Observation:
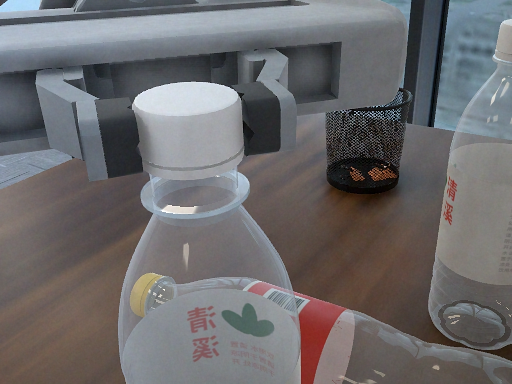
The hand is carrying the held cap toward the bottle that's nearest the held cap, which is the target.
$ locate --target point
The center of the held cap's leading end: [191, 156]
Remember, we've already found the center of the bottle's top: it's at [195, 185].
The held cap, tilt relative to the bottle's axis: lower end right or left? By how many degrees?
Left, 1°
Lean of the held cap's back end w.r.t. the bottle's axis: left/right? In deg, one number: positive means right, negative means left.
1
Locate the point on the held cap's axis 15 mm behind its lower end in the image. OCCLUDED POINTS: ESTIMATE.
[187, 107]
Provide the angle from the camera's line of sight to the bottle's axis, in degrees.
64°
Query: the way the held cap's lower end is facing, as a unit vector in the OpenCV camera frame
[0.02, 0.87, 0.49]
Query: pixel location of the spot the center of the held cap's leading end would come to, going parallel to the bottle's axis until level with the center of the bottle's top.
[194, 185]
